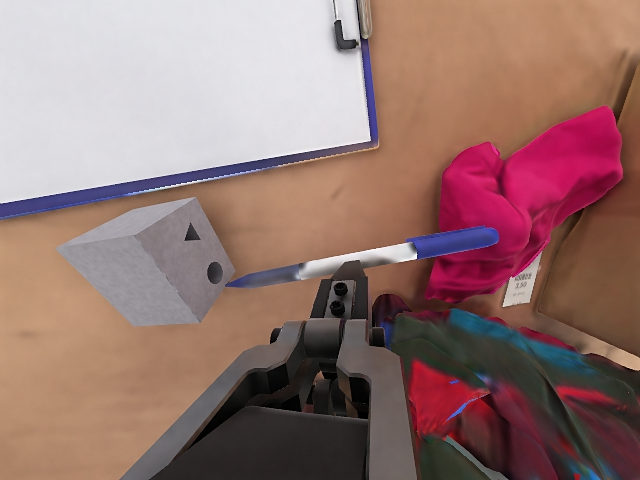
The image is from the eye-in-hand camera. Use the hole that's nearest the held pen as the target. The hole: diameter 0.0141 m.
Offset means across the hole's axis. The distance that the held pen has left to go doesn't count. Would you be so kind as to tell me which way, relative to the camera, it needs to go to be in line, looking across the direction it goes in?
Away from the camera
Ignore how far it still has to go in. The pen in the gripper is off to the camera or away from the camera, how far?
To the camera, 1.9 mm.
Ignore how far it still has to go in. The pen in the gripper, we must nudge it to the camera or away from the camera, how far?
Away from the camera, 1.9 mm.
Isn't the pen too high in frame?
No
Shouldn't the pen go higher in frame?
Yes
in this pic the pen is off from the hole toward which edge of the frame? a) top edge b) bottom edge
b
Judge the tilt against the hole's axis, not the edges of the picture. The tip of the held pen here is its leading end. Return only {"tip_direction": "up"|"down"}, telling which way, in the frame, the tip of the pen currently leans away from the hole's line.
{"tip_direction": "down"}
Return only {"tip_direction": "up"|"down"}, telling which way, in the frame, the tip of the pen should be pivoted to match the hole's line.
{"tip_direction": "up"}
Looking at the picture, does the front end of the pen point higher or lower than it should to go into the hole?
lower
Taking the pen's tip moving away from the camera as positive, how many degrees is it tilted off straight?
-7°
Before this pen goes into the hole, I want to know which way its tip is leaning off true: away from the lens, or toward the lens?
Toward the lens
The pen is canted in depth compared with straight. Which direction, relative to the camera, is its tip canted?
Toward the camera
